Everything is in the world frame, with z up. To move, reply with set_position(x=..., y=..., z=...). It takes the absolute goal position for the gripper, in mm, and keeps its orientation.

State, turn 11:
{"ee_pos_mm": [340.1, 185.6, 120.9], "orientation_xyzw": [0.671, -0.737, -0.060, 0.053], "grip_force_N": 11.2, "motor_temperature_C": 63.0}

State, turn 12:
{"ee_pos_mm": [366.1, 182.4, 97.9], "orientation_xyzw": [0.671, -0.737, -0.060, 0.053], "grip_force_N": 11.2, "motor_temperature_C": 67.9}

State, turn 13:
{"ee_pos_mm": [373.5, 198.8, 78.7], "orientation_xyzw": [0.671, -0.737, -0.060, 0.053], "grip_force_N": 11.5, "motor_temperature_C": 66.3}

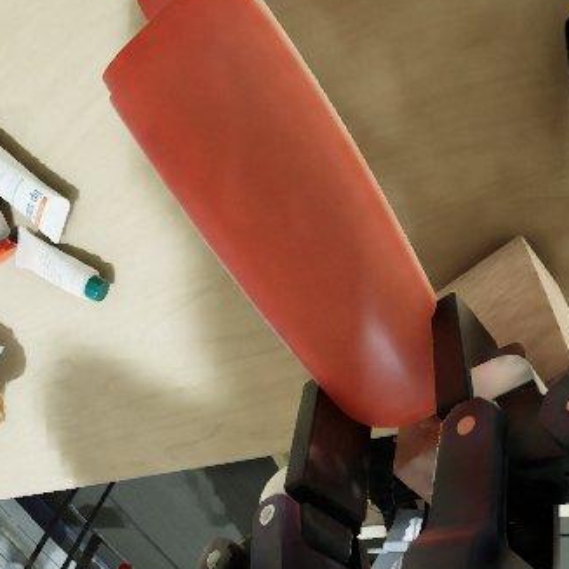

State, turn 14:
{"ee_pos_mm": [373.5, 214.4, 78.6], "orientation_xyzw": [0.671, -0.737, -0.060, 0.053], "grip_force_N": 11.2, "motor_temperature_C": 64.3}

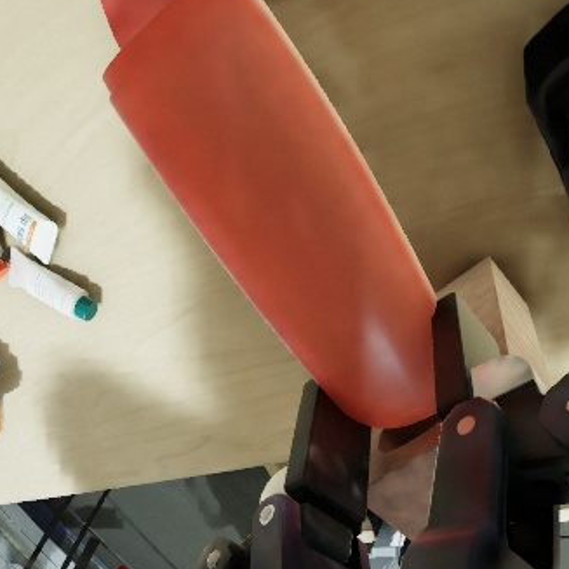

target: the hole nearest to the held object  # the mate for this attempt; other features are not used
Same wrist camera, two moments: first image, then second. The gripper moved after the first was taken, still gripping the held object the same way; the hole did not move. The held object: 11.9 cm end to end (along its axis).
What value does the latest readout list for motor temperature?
64.3 C
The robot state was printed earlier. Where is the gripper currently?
[373.5, 214.4, 78.6]
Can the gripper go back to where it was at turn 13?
set_position(x=373.5, y=198.8, z=78.7)
